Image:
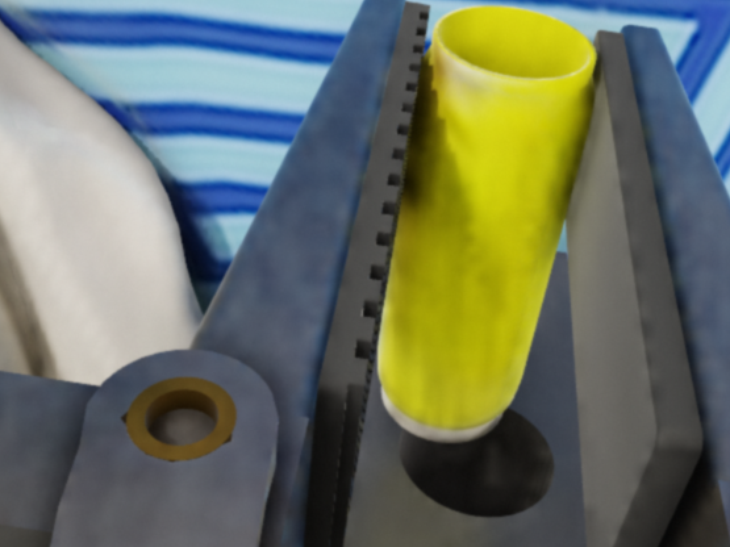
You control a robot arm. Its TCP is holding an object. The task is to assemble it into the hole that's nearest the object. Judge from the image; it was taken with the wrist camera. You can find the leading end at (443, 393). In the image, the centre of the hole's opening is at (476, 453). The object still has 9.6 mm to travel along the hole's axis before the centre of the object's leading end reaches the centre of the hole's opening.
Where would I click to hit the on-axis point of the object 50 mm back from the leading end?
(503, 97)
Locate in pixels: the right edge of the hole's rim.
(554, 472)
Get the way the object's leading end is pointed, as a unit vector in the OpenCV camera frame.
[-0.11, 0.80, 0.59]
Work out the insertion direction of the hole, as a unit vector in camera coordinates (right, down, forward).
[-0.13, 0.83, 0.54]
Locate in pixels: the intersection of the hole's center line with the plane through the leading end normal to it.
(487, 407)
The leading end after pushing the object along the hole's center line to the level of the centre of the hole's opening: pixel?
(433, 440)
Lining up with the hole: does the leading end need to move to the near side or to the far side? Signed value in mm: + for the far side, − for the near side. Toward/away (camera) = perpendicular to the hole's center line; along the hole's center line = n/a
-1
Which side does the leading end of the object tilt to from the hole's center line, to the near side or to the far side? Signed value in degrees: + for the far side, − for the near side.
4
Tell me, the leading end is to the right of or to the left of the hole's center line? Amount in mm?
Left, 7 mm
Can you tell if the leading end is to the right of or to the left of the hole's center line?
Left
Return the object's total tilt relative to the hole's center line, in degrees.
4°
